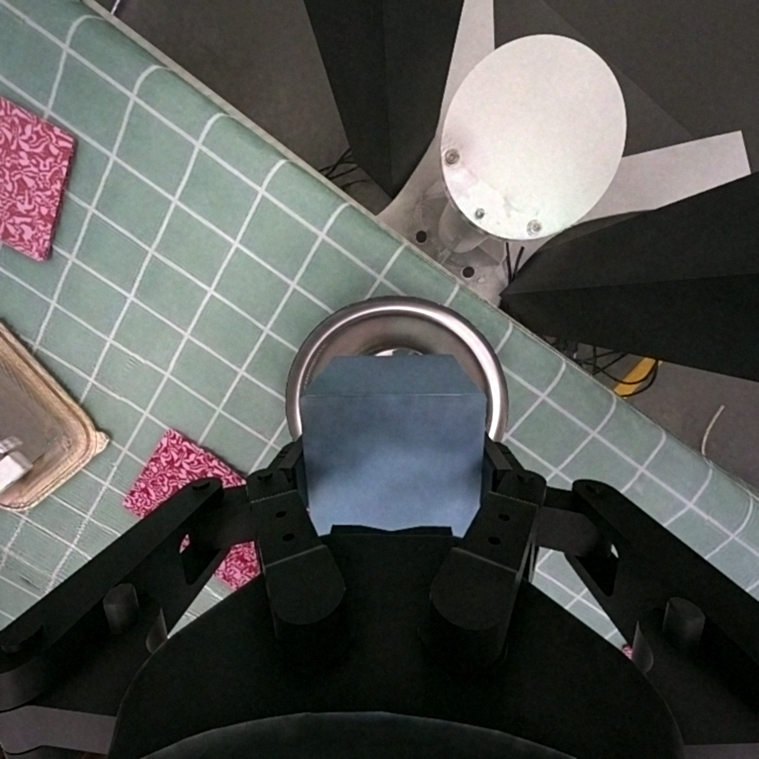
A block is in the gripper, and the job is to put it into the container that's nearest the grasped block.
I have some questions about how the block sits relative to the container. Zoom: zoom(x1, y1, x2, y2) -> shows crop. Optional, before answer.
zoom(120, 180, 570, 630)
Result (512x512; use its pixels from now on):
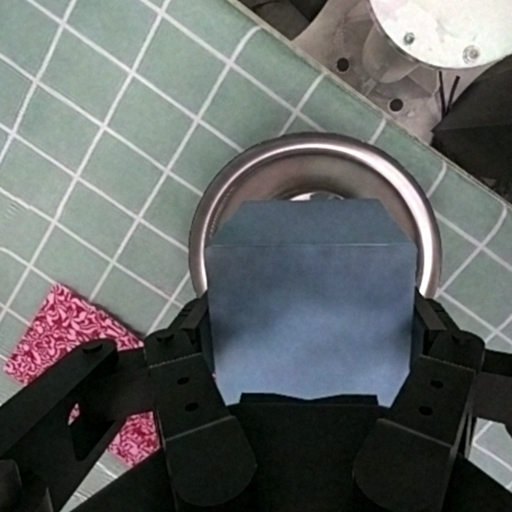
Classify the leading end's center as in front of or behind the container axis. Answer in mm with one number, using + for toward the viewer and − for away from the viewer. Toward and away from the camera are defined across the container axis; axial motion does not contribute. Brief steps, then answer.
Leading end at [311, 266], container at [313, 263]
Gap along the axis ≈ 5.9 mm
Pushed straight in, it lands at [311, 262]
Its miss has a component of 0.2 px toward the viewer
Scale that way ≈ 1.8 px/mm
Offset = 0.2 / 1.8 = 0.1 mm
Answer: 0.1
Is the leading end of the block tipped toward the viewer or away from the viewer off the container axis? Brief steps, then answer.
If it were straight, the block would be seen about 19° from end-on
It's seen about 23° from end-on
Its rear end leans 23 - 19 = 4° away from the viewer, so its leading end points toward the viewer
Answer: toward
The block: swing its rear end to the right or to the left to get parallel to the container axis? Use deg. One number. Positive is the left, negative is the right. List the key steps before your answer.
Leading end at [311, 266]
50 mm back along its center line: [311, 316]
If it were straight, that would be at [309, 309]
The difference has a component of 2.0 px to the right
At about 2.6 px/mm, that's 2.0 / 2.6 = 0.8 mm
Its rear end leans asin(0.8 / 50) = 1° that way, so its leading end points to the left
Answer: 1
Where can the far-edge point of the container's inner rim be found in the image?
[308, 373]
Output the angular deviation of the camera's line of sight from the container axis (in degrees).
19
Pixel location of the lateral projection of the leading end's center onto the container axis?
[312, 266]
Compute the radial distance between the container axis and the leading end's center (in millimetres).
0.6
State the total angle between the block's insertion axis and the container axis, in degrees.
3
